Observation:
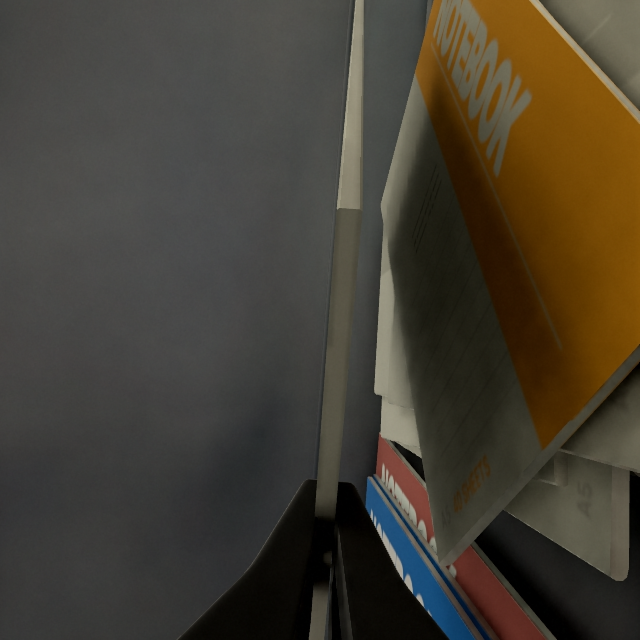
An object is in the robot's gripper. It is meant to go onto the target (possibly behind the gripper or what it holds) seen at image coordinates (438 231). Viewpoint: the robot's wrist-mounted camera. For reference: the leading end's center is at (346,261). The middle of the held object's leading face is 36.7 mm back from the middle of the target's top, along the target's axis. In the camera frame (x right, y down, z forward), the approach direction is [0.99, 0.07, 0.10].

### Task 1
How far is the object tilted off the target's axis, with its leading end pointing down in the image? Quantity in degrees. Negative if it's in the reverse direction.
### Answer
-1

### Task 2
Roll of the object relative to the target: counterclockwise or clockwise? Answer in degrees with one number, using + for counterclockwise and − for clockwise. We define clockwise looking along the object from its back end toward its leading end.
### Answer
8

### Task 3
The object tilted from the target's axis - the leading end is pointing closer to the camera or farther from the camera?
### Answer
closer

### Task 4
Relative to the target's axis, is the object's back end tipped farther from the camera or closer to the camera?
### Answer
farther

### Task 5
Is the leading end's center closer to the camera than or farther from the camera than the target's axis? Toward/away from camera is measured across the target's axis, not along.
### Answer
closer

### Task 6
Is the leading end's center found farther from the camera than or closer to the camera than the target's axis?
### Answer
closer
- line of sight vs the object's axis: 89 degrees
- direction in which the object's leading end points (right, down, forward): [1.00, 0.06, -0.03]
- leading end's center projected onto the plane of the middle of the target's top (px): (454,269)
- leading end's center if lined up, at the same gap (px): (341,222)
